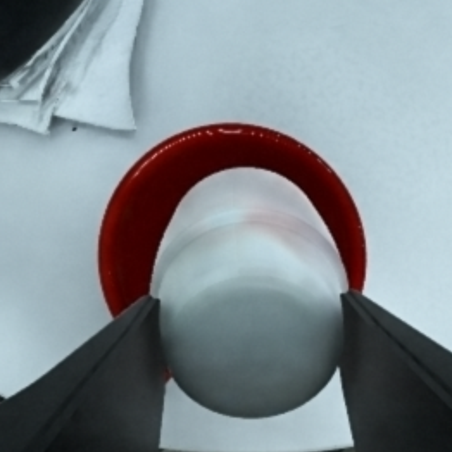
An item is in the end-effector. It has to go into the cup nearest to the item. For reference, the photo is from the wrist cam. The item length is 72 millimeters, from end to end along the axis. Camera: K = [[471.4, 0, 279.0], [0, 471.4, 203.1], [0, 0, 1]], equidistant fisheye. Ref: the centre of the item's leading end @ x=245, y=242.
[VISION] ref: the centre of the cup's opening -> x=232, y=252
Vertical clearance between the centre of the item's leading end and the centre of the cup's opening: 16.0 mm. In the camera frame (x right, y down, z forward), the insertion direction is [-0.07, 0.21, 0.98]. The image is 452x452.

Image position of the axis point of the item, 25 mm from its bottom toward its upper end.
x=247, y=276
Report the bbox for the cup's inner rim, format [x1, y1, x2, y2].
[111, 134, 355, 377]
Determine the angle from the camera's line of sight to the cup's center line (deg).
6
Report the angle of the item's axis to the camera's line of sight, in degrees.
19
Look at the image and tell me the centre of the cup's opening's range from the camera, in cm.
15.5 cm
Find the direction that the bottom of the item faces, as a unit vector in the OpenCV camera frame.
[-0.09, -0.25, 0.96]
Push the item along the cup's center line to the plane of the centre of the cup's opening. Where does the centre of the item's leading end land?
x=245, y=248
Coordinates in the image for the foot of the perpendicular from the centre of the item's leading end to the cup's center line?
x=230, y=246
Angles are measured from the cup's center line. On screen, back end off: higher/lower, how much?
Lower, 27°
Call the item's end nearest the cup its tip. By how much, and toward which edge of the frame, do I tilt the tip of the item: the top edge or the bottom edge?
27° toward the bottom edge
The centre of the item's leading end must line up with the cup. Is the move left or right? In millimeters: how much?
4.2 mm left
